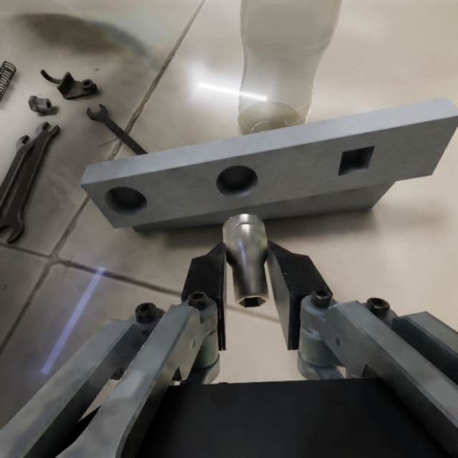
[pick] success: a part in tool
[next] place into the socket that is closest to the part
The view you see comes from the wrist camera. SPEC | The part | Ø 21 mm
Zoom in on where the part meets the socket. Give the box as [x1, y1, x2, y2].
[120, 80, 360, 320]
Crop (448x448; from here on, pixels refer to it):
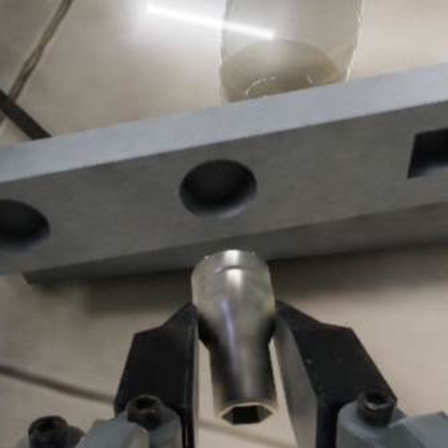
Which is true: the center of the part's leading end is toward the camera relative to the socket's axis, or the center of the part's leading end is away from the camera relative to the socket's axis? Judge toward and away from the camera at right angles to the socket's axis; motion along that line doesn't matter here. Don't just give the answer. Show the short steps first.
Leading end at (229, 270), socket at (218, 191)
Gap along the axis ≈ 29.1 mm
Pushed straight in, it lands at (219, 199)
Its miss has a component of 8.5 px away from the camera
Scale that way ≈ 2.44 px/mm
Offset = 8.5 / 2.44 = 3.5 mm
Final answer: away
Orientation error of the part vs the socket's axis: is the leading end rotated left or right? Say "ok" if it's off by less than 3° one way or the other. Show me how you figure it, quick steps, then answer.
Leading end at (229, 270)
30 mm back along its center line: (241, 367)
If it were straight, that would be at (242, 365)
The difference has a component of 2.0 px left
At about 4.19 px/mm, that's 2.0 / 4.19 = 0.5 mm
Its rear end leans asin(0.5 / 30) = 1° that way, so its leading end points right
Final answer: ok
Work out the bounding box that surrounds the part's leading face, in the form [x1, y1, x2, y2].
[193, 245, 265, 291]
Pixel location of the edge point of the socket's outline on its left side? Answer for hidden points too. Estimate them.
(179, 196)
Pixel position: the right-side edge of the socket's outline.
(257, 185)
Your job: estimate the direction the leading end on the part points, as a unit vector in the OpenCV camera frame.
[-0.06, -0.79, 0.61]
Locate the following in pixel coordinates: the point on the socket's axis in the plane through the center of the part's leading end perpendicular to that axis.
(228, 262)
